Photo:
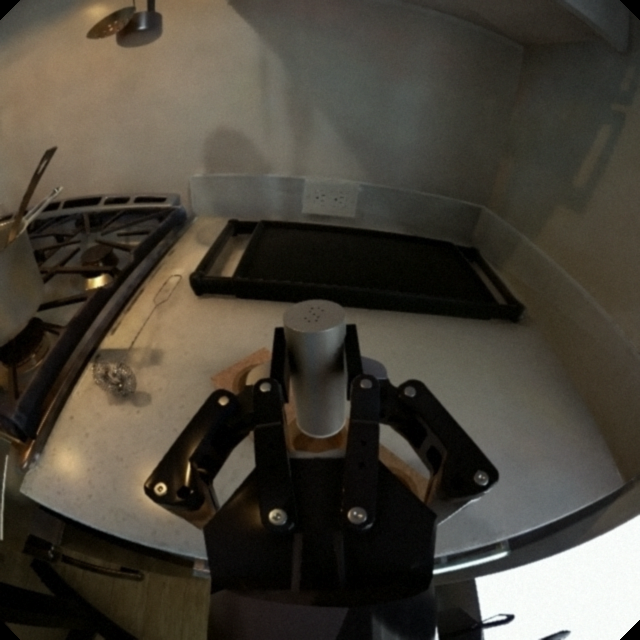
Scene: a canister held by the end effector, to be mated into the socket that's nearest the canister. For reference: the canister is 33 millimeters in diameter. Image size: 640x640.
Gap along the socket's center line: 32 mm

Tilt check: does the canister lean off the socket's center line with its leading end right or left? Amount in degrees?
Right, 9.3 degrees

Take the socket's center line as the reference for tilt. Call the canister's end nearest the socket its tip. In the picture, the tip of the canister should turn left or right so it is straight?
left
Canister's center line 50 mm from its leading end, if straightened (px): [330, 369]

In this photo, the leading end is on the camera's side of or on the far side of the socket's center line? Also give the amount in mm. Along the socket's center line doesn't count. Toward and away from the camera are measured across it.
Camera's side, 2 mm

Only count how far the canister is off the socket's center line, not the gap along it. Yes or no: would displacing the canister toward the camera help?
No

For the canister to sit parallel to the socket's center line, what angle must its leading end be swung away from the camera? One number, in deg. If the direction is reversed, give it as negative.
6.5
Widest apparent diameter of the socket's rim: 51 px
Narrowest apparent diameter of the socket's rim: 44 px
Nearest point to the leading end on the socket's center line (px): [321, 415]
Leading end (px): [320, 418]
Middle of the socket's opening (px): [317, 437]
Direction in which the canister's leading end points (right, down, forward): [0.05, 0.85, 0.52]
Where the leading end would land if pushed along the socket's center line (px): [316, 440]
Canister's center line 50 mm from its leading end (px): [317, 360]
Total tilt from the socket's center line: 11.3 degrees
